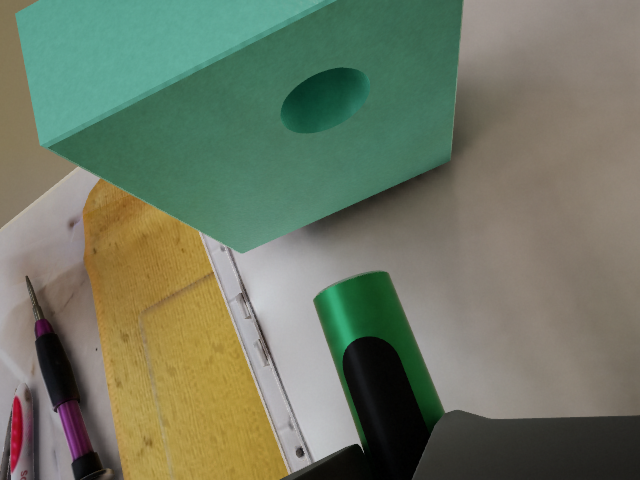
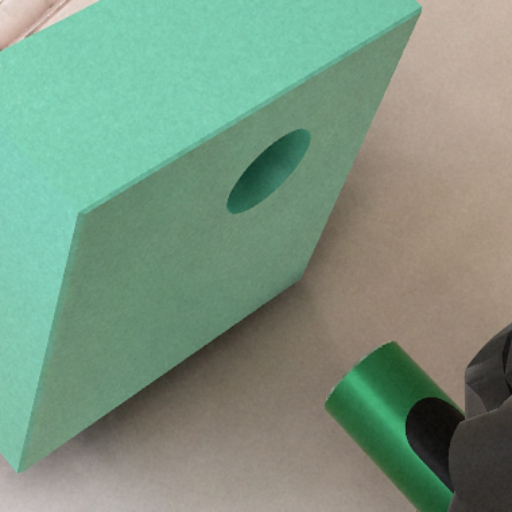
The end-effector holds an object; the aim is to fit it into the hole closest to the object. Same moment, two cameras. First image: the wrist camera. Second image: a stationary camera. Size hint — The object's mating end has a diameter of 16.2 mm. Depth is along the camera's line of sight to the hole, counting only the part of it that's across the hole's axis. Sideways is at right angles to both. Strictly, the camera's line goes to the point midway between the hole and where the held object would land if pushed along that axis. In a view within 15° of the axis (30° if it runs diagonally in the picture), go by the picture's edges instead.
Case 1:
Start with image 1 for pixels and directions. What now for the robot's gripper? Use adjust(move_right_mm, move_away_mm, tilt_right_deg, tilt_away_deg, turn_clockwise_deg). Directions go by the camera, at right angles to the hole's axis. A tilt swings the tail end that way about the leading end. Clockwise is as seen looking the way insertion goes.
adjust(9.6, -8.9, 1, 1, 0)
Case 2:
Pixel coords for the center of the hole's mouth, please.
(325, 103)
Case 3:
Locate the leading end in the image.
(349, 284)
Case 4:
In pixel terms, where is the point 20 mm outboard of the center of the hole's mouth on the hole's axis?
(363, 187)
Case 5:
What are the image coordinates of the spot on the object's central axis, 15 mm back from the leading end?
(377, 358)
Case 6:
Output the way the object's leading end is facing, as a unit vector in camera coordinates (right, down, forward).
[-0.32, -0.89, 0.32]
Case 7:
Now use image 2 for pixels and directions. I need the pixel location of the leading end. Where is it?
(357, 373)
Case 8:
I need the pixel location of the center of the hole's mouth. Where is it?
(269, 171)
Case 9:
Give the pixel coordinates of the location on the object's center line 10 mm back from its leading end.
(400, 418)
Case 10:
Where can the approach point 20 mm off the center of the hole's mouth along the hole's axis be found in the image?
(351, 252)
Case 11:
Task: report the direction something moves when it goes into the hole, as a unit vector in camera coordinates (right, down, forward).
[-0.65, -0.66, 0.38]
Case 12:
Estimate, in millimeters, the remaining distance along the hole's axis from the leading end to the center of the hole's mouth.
34.4 mm
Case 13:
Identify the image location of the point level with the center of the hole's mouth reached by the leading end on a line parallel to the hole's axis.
(216, 227)
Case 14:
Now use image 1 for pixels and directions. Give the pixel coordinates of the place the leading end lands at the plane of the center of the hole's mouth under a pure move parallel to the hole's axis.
(292, 142)
